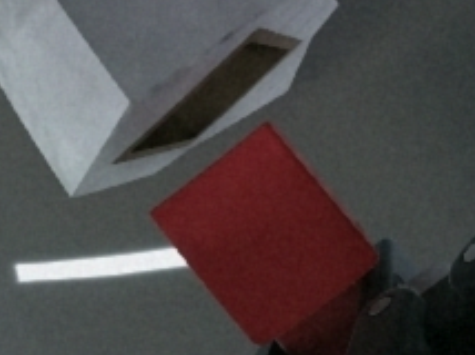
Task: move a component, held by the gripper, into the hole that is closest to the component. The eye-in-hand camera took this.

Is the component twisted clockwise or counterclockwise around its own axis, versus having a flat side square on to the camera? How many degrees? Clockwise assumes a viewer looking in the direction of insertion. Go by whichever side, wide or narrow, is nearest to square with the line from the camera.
9 degrees counterclockwise
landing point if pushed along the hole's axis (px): (186, 125)
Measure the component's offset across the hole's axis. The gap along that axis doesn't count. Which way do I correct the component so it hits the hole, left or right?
right
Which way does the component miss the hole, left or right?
left
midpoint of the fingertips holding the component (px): (353, 303)
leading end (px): (217, 165)
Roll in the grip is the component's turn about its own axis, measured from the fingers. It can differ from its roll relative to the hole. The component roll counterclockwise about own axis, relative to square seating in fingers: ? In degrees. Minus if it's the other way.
-12
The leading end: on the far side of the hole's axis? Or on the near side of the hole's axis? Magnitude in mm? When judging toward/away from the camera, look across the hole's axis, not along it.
Can't tell exactly from this view: somewhere between 3 mm to the near side and 8 mm to the far side. I'd look again from closer, or from another side.
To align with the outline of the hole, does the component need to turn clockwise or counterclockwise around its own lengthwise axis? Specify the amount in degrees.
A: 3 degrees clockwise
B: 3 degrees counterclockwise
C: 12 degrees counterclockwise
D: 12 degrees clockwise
C
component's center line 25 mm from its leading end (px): (284, 247)
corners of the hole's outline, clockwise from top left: (128, 153), (249, 41), (290, 49), (193, 138)
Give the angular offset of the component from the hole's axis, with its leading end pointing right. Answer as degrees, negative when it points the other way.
0
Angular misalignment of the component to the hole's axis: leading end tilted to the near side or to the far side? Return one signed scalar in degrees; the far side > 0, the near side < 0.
-3
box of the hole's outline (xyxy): [128, 41, 290, 153]
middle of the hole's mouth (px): (217, 98)
